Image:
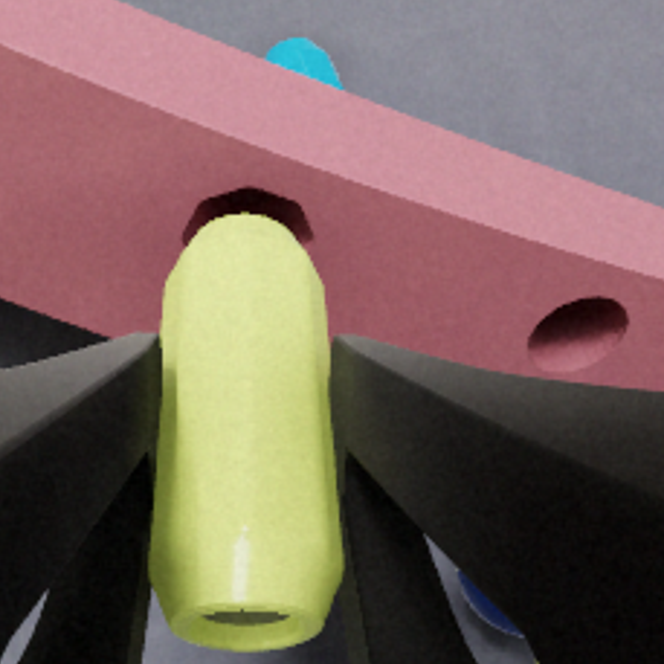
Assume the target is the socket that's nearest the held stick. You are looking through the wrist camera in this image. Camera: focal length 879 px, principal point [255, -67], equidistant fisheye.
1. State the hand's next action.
Tilt the held stick's back end 5° towards the camera, pivoting on its leading end. Shift the held stick 0.6 mm right and 11.0 mm away from the camera. Then push it straight in.
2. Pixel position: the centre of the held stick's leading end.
[244, 251]
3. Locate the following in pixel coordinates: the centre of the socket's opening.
[248, 240]
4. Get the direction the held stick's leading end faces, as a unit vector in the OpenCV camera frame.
[-0.01, -0.40, 0.91]
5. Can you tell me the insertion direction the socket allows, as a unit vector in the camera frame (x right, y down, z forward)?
[-0.01, -0.33, 0.94]
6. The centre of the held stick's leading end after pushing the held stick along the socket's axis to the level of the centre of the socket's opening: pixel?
[244, 181]
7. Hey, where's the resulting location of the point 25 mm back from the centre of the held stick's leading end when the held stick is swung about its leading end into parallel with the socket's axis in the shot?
[244, 396]
